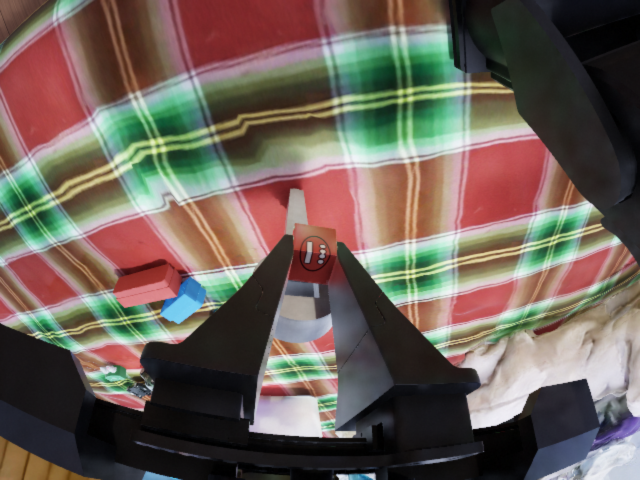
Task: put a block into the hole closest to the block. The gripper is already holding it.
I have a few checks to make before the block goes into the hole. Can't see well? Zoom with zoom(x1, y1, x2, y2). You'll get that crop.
zoom(230, 210, 360, 340)
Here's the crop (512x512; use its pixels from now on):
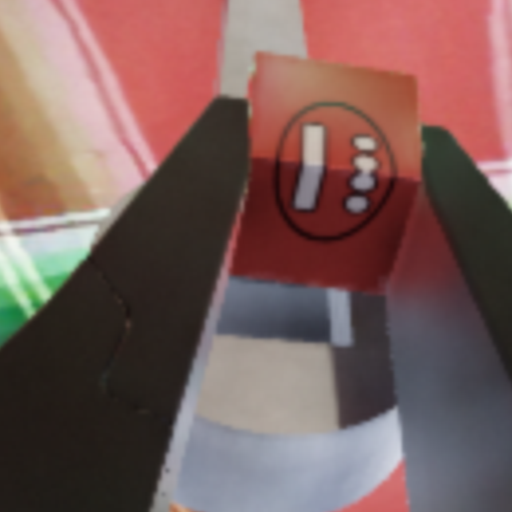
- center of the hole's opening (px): (272, 282)
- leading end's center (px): (306, 230)
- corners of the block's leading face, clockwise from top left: (231, 167), (383, 189), (387, 298), (222, 276)
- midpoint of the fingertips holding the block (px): (341, 133)
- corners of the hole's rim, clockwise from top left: (198, 221), (343, 235), (352, 346), (195, 333)
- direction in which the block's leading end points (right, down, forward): [-0.20, 0.75, 0.63]
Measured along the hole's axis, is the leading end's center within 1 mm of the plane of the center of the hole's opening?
no
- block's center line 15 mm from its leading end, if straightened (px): (332, 130)
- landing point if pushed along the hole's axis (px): (286, 312)
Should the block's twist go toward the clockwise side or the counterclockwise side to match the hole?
counterclockwise
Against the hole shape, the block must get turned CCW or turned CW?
CCW
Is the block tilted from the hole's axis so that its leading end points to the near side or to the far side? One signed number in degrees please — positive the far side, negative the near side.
-1
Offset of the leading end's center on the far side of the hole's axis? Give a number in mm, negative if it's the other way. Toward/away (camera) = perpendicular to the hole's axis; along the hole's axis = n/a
-4.1
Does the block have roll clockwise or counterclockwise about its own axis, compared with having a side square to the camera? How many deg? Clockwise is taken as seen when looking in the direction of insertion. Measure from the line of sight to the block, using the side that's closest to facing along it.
counterclockwise, 9°
